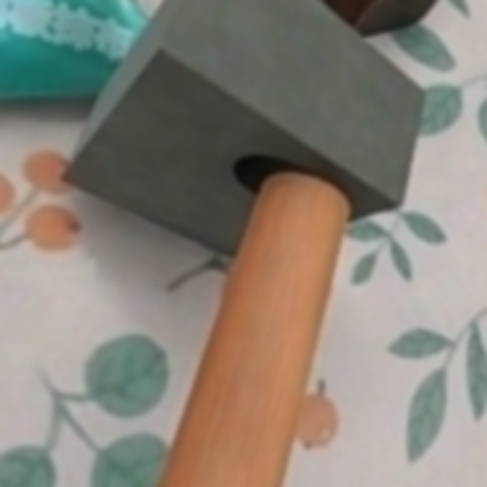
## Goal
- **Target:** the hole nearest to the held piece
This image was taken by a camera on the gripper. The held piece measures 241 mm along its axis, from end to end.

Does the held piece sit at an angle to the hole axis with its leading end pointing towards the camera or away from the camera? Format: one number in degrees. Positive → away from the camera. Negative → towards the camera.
2
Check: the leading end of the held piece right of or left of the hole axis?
right
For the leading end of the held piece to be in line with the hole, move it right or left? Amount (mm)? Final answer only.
left, 8.5 mm
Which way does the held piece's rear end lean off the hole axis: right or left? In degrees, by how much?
left, 1°
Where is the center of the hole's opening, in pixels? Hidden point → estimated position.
(280, 183)
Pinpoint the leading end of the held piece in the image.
(306, 196)
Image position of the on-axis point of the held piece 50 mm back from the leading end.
(257, 365)
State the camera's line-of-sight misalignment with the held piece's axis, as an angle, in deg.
62°
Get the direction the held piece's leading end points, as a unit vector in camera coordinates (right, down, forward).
[0.23, -0.89, 0.39]
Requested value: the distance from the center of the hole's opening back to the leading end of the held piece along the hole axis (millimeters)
1.9 mm
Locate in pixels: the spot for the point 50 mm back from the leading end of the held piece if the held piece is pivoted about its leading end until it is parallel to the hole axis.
(258, 366)
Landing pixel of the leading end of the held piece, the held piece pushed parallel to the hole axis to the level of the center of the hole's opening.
(308, 191)
